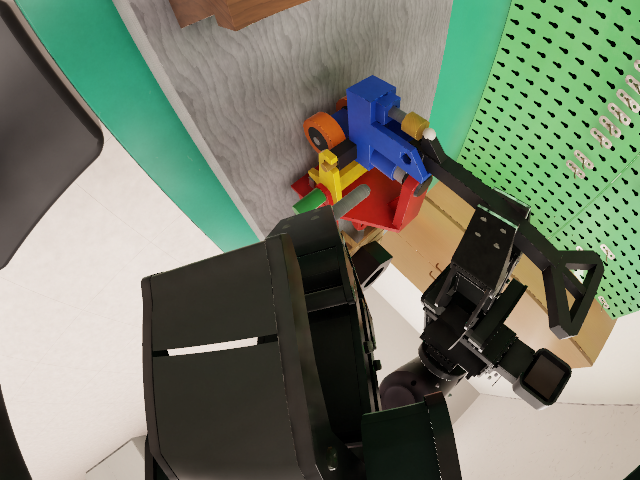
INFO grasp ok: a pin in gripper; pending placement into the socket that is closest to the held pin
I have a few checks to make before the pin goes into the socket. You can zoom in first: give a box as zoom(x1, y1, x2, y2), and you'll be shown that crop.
zoom(290, 130, 410, 250)
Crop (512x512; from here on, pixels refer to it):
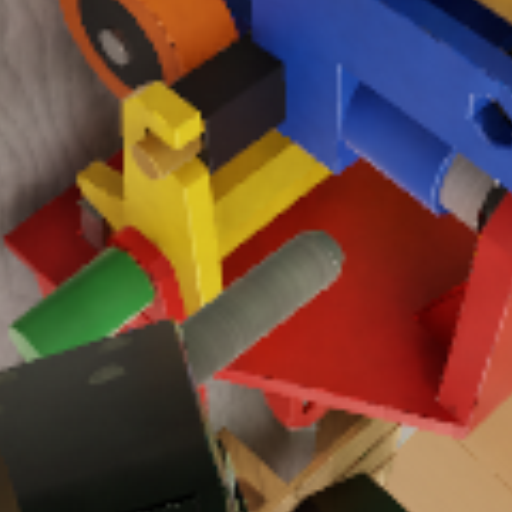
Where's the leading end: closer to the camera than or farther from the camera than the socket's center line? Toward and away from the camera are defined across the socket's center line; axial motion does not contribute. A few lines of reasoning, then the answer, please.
Leading end at x=327, y=248, socket at x=492, y=122
Gap along the axis ≈ 37.2 mm
Pushed straight in, it lands at x=501, y=113
Its miss has a component of 13.3 px closer to the camera
Scale that way ≈ 3.72 px/mm
Offset = 13.3 / 3.72 = 3.6 mm
=> closer
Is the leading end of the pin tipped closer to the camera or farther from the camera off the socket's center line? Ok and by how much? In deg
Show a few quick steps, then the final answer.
If it were straight, the pin would be seen about 65° from end-on
It's seen about 60° from end-on
Its tail end leans 65 - 60 = 5° closer to the camera, so its leading end points farther from the camera
=> farther, 5°
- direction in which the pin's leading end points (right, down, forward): [0.75, -0.60, 0.28]
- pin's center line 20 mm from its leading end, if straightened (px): x=219, y=333
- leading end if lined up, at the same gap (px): x=320, y=256
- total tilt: 5°
